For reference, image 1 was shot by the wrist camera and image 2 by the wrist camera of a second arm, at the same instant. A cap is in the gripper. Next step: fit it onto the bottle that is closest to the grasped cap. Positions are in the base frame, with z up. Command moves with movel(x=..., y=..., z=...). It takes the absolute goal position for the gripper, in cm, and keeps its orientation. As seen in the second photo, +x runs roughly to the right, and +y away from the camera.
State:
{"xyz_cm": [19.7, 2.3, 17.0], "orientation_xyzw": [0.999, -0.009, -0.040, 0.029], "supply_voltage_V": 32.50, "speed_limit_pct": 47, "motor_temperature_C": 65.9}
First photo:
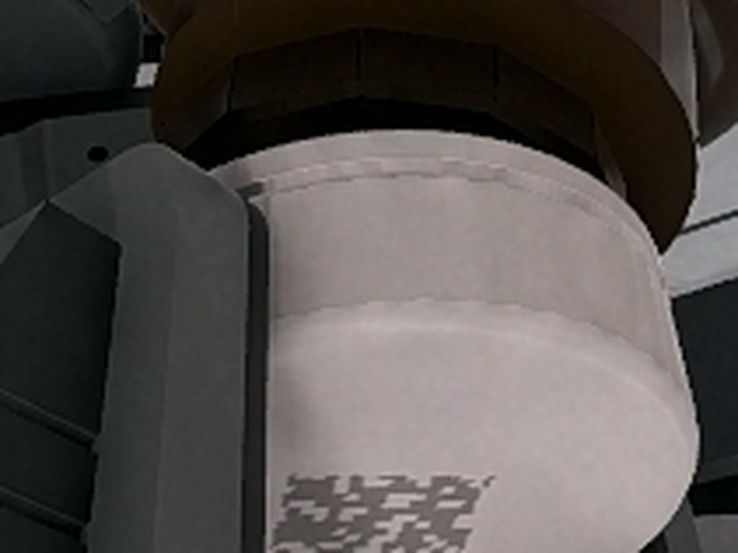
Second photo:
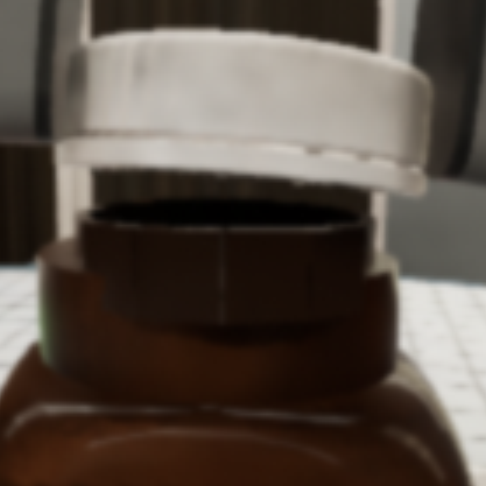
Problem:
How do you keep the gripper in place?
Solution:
movel(x=19.7, y=2.3, z=17.0)
